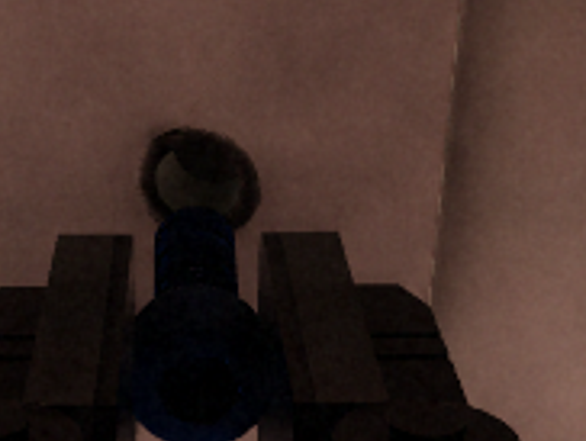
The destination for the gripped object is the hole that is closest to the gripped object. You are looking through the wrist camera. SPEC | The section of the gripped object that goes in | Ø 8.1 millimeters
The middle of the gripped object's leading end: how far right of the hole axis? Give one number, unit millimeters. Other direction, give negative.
1.7

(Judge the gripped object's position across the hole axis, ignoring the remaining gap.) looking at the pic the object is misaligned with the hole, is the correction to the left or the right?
to the left

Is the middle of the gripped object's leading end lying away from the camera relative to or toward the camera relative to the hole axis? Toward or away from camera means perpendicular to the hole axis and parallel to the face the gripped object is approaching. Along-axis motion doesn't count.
away

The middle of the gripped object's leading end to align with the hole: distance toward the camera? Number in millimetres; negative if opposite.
3.8

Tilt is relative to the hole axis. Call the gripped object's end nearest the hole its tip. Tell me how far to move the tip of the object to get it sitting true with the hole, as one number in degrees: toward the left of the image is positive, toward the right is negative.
-10°
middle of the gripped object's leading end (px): (194, 239)
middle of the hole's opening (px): (197, 184)
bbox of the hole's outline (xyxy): [155, 145, 239, 223]
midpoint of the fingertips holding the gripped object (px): (199, 364)
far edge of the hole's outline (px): (183, 220)
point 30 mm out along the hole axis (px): (138, 331)
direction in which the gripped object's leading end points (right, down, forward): [0.06, -0.48, 0.88]
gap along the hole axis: 4.2 mm
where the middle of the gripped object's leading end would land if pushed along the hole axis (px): (201, 221)
